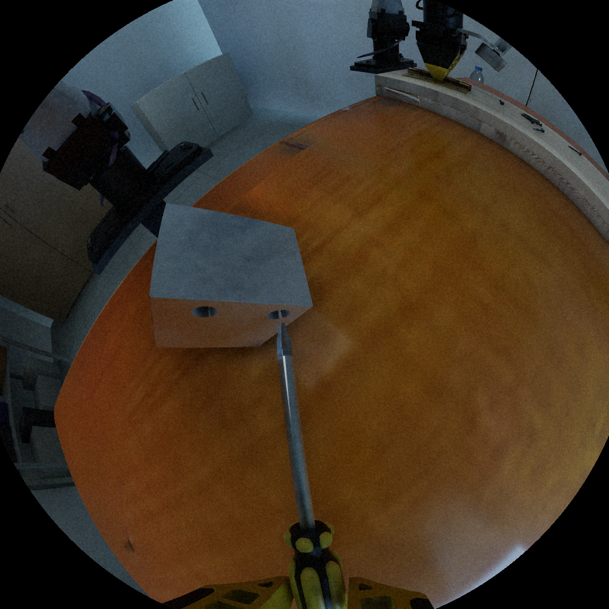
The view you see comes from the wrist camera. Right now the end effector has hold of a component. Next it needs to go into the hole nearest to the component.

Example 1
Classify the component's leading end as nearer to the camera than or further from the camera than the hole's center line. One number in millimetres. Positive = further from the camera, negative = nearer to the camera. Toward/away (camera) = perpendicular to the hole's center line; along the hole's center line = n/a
-5.3
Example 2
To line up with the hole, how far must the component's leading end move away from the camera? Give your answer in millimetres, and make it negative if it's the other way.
+5.3
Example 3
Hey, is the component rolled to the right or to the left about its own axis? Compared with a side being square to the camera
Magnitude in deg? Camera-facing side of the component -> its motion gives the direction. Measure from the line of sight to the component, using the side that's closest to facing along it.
Unclear from this view: somewhere between 14 degrees right and 46 degrees right. A closer look or another angle would help.
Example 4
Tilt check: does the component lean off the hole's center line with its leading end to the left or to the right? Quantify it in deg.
Right, 5 degrees
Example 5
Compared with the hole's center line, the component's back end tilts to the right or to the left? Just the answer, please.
Left
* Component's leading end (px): [281, 323]
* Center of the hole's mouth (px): [278, 314]
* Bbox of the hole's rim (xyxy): [267, 309, 290, 319]
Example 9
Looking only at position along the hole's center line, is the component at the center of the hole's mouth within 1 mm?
No
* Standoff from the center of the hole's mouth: 5.7 mm
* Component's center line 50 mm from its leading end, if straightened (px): [309, 455]
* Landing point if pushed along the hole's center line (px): [279, 309]
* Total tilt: 5 degrees
